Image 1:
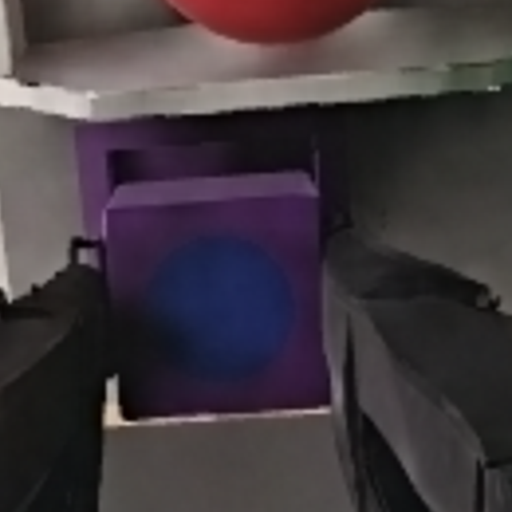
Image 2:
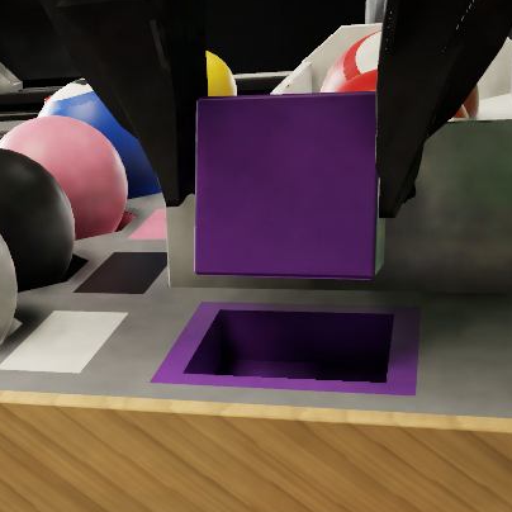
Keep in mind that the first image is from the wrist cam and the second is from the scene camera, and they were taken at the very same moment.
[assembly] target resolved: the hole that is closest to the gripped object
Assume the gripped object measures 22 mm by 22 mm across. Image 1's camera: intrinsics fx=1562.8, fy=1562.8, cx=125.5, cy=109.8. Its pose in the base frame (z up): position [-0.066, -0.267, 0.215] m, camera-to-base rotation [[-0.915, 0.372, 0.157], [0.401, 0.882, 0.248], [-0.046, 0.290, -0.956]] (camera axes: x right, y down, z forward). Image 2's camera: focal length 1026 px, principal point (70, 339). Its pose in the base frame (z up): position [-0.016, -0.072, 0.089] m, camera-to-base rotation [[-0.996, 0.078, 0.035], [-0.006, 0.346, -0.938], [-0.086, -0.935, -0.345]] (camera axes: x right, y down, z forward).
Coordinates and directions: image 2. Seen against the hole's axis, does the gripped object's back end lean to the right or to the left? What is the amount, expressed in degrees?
2° right

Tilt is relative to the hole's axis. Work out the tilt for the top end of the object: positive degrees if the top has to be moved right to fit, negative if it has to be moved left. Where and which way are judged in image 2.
-2°

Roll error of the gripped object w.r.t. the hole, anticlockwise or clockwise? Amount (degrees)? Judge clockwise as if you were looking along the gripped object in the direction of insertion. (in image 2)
1° anticlockwise

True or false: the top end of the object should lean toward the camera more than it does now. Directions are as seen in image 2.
True

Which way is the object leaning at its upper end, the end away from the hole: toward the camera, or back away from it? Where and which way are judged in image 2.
Back away from it
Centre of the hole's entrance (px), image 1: (217, 241)
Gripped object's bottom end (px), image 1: (218, 272)
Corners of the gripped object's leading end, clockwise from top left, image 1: (115, 183), (308, 169), (322, 360), (130, 372)
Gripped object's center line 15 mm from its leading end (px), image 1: (219, 296)
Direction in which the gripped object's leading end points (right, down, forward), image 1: [0.06, -0.07, 1.00]
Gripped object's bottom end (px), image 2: (293, 271)
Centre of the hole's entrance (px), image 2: (293, 342)
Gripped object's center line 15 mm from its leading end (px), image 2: (296, 156)
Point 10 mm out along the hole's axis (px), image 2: (292, 271)
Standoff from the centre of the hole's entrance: 9.9 mm
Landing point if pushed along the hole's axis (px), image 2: (293, 341)
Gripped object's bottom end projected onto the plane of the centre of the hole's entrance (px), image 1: (217, 240)

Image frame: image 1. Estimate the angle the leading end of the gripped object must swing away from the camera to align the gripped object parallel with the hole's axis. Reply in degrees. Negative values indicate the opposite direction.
-13

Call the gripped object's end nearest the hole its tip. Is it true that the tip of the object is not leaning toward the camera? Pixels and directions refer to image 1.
Yes

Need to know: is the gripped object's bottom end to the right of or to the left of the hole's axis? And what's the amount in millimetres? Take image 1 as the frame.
0.1 mm right
